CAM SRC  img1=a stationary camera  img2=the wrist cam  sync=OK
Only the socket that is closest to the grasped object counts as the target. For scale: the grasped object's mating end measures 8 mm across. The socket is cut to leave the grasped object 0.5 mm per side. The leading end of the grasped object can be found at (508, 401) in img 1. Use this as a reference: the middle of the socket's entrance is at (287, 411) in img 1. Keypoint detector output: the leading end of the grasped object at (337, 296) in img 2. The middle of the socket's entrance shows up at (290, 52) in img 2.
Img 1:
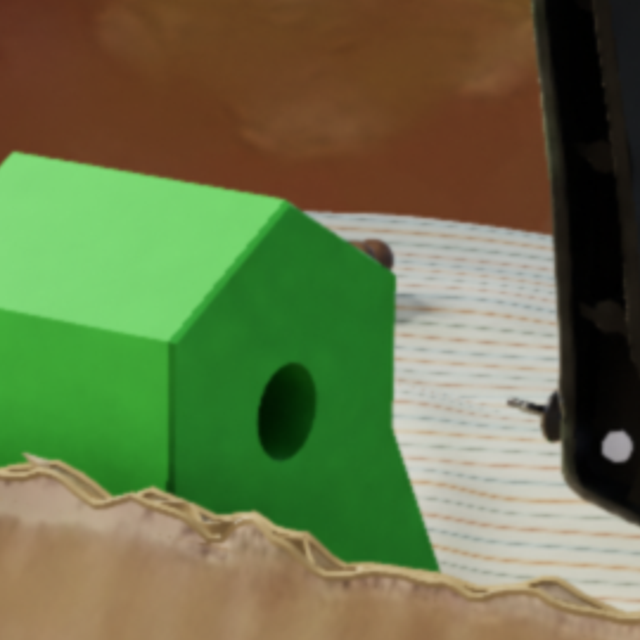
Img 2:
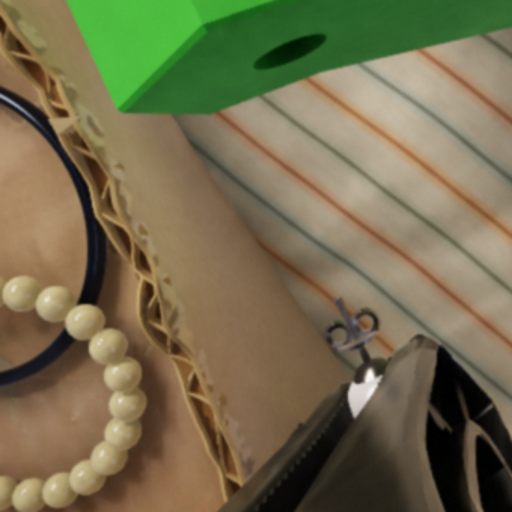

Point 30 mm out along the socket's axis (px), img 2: (397, 293)
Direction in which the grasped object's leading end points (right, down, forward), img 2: [-0.41, -0.90, -0.13]
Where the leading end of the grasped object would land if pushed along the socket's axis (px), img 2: (232, 65)
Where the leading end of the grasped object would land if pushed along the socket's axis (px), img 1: (259, 352)

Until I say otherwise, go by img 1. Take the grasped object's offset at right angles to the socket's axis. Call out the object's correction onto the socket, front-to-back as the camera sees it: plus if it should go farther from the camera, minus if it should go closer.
+6 mm

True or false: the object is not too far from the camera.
True
